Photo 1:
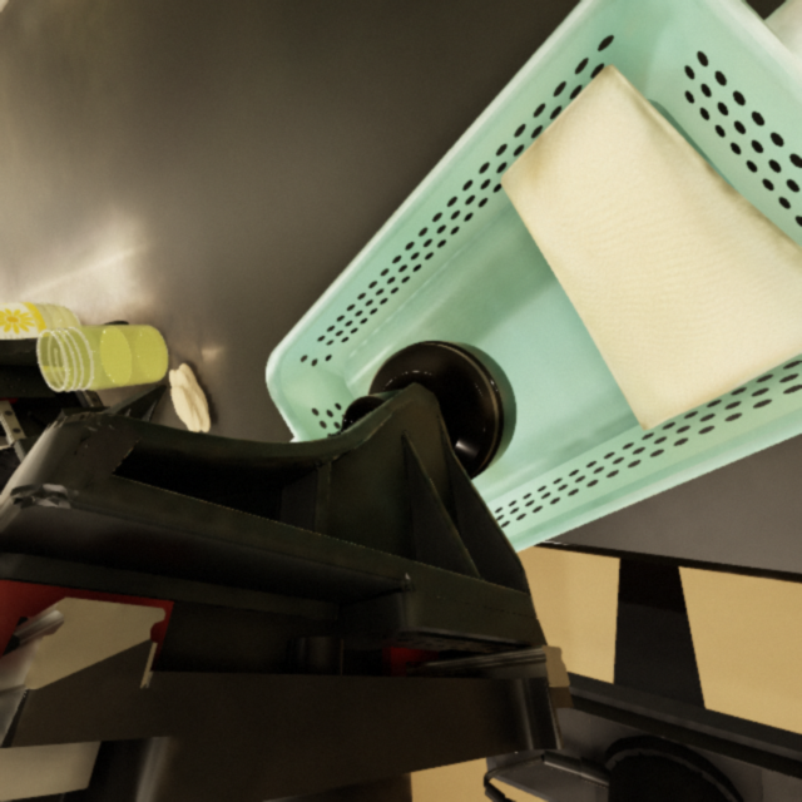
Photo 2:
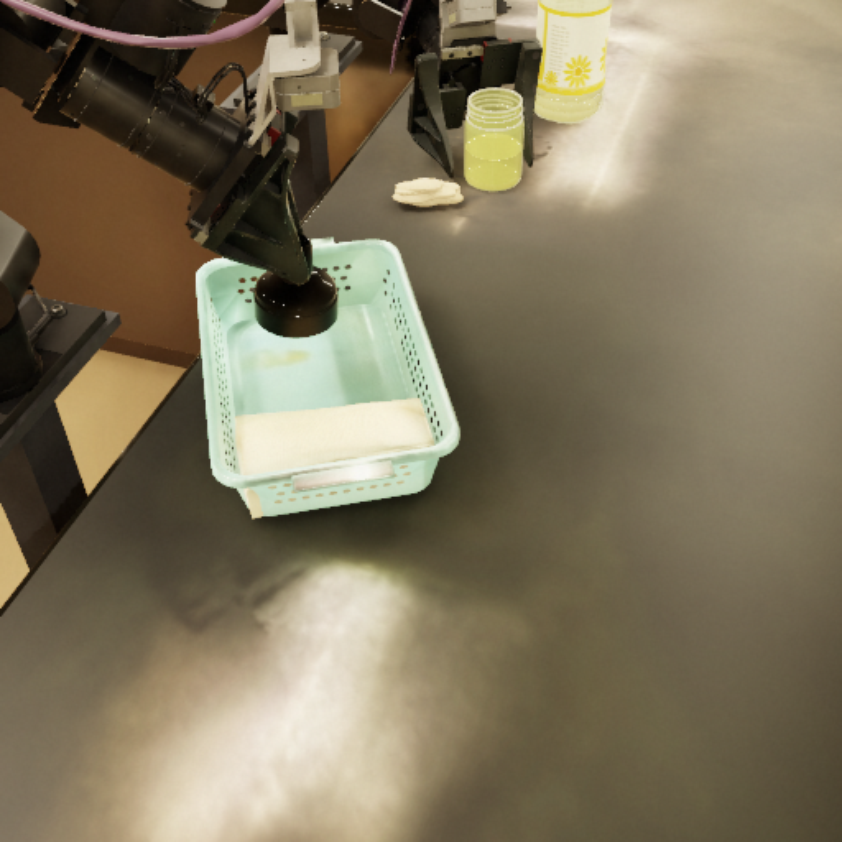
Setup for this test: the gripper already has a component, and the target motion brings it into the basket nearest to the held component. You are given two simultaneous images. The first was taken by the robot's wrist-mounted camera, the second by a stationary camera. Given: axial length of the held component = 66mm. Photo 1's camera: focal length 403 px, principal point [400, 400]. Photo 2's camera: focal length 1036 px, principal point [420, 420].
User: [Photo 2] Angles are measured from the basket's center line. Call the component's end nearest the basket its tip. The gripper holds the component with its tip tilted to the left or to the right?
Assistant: The tip is tilted to the left.
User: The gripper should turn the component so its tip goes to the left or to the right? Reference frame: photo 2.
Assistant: So the tip goes to the right.
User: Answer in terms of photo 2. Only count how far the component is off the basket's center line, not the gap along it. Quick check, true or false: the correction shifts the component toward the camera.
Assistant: True
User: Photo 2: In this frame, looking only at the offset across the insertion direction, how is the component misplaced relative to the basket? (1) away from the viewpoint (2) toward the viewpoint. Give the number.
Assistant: 1
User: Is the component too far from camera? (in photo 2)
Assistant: Yes
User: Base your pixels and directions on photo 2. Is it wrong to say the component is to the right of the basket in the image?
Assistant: Yes
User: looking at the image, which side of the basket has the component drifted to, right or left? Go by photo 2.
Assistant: left
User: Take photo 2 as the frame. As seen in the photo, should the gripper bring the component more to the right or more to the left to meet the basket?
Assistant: It should bring it more to the right.
